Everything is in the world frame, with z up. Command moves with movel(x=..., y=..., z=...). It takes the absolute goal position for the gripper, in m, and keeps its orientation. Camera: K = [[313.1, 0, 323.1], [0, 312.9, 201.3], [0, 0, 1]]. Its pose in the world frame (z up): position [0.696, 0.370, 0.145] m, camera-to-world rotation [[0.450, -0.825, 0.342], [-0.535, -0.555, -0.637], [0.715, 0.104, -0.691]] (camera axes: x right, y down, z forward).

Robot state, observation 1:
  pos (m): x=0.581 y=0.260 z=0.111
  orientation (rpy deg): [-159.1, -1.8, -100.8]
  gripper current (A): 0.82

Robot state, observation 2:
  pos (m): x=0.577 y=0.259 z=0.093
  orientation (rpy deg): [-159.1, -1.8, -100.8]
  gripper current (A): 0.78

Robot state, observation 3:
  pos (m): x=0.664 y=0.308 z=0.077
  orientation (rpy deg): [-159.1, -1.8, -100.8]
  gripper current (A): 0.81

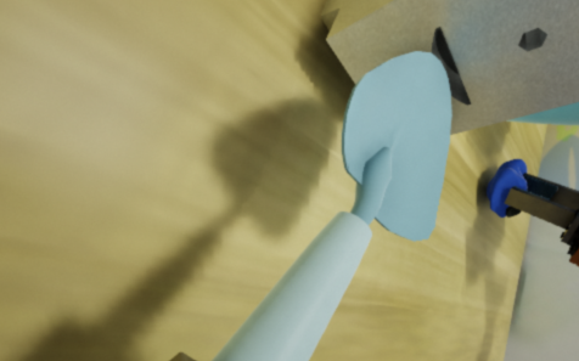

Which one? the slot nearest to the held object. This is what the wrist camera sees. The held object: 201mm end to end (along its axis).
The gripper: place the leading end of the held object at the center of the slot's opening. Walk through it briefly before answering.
Now at x=0.664 y=0.308 z=0.077
Move by x=0.002 y=0.000 z=0.000
x: 0.664 + 0.002 = 0.666
y: 0.308 + 0.000 = 0.308
z: 0.077 + 0.000 = 0.077
=> movel(x=0.666, y=0.308, z=0.077)
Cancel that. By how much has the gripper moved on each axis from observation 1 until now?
x=0.083 y=0.048 z=-0.034
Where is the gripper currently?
x=0.664 y=0.308 z=0.077
